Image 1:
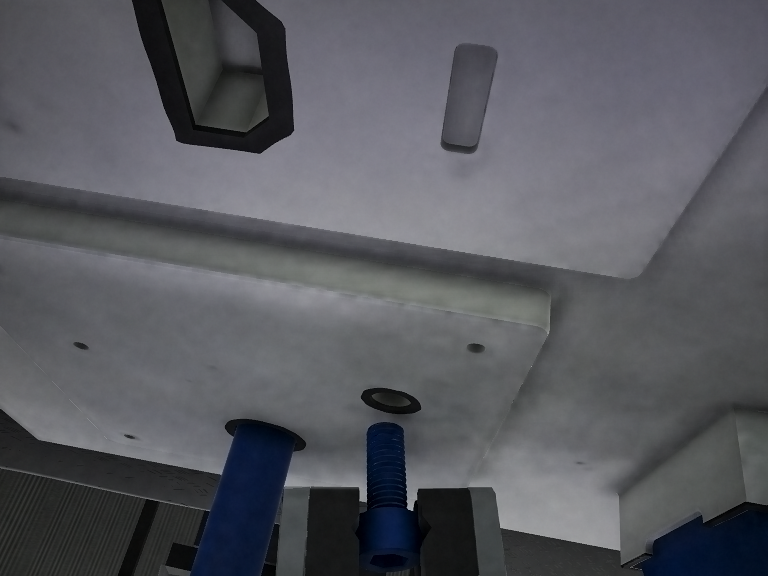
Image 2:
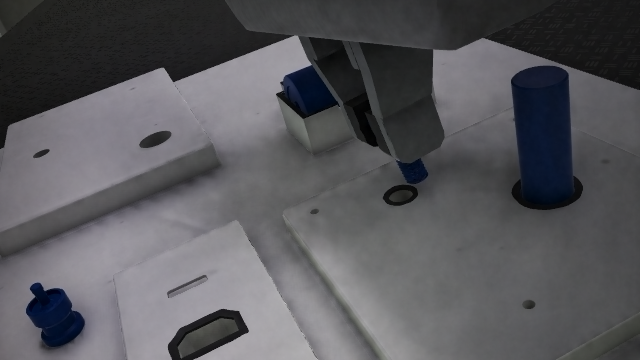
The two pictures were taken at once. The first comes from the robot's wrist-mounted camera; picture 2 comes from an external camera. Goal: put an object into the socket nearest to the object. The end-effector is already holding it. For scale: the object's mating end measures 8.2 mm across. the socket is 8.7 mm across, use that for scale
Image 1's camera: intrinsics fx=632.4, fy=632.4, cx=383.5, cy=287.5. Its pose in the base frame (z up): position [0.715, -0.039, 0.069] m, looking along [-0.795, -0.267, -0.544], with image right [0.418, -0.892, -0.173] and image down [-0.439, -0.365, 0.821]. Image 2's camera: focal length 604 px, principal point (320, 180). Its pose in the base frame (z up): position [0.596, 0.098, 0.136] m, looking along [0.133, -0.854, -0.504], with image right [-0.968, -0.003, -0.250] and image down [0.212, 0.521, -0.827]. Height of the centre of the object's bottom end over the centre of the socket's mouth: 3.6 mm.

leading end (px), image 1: (385, 430)
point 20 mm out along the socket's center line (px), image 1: (373, 496)
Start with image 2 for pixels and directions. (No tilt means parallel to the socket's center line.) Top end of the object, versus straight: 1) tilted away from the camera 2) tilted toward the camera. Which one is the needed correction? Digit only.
2
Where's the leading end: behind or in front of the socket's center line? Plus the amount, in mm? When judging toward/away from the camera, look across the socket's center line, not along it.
behind, 2.8 mm
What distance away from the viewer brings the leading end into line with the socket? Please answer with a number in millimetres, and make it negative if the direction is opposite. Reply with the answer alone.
-2.8
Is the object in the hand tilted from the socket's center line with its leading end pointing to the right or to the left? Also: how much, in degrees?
right, 14°
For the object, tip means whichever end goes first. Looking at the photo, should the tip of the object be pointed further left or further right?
It should be pointed further left.
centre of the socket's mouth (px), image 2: (400, 194)
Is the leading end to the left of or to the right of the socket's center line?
right
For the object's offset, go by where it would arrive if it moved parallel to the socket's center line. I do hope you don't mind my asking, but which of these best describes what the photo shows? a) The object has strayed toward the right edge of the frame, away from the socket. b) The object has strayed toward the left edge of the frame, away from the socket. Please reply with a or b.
a
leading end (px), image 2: (417, 178)
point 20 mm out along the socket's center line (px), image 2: (389, 147)
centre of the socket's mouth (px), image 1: (390, 401)
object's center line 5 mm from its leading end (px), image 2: (411, 166)
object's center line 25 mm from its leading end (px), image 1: (388, 545)
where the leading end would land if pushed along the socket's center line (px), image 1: (388, 415)
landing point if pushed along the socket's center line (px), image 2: (419, 186)
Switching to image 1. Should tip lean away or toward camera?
toward
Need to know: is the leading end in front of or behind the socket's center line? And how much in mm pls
behind, 7.7 mm
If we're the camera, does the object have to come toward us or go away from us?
toward us
